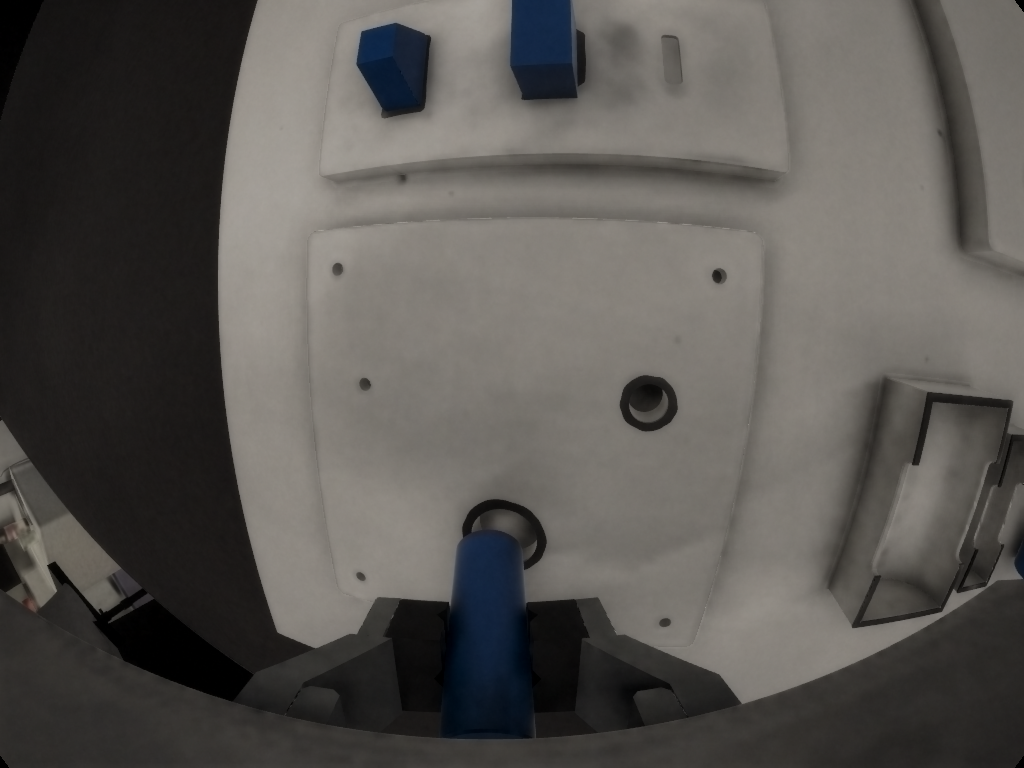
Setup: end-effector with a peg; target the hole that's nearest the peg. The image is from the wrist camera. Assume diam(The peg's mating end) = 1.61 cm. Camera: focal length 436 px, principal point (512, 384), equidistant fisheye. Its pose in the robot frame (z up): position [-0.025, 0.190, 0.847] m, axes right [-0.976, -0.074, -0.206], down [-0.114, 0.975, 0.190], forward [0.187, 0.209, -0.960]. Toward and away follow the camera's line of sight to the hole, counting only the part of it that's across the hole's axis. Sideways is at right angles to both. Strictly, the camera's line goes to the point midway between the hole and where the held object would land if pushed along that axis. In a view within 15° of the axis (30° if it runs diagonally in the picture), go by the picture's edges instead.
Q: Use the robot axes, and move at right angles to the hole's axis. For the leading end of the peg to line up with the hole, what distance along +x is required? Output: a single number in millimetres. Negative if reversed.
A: -2

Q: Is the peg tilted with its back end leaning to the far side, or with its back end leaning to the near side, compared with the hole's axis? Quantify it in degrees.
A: far side, 4.9 deg

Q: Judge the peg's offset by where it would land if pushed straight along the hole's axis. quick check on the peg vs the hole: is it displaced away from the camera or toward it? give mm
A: away from the camera, 1 mm

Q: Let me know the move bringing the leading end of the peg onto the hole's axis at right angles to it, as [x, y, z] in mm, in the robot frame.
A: [-2.0, -0.4, 0.0]

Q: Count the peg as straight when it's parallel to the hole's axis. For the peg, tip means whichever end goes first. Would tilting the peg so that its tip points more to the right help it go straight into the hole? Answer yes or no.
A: yes

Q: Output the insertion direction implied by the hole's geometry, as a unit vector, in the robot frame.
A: [0.00, 0.00, -1.00]
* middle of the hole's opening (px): (503, 538)
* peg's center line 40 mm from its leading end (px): (488, 699)
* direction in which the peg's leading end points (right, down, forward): [-0.03, -0.37, 0.93]
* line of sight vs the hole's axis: 33.8 deg
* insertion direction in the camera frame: [0.21, -0.19, 0.96]
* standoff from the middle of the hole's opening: 7 mm
